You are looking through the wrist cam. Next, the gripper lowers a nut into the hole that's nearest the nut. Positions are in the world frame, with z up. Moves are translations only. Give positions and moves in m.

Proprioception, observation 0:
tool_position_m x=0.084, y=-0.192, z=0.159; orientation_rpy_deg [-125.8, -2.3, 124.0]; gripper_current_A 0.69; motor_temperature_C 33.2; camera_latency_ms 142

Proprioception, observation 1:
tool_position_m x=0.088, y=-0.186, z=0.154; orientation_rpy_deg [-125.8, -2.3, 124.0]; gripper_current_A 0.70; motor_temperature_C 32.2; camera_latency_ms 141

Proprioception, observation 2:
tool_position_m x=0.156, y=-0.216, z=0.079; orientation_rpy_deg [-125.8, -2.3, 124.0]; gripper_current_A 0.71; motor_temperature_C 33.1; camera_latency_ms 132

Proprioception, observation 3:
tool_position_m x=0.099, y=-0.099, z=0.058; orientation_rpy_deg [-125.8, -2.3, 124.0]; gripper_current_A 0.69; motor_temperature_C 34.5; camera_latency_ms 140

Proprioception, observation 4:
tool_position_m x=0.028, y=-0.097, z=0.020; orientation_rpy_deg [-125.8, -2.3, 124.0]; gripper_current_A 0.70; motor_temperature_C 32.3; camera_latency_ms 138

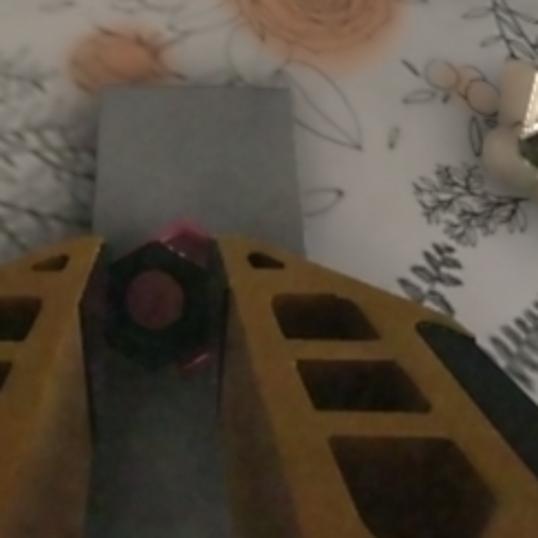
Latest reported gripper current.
0.70 A
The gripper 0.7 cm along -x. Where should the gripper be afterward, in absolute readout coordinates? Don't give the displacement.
x=0.021, y=-0.097, z=0.020
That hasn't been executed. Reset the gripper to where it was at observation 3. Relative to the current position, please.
x=0.071, y=-0.002, z=0.038
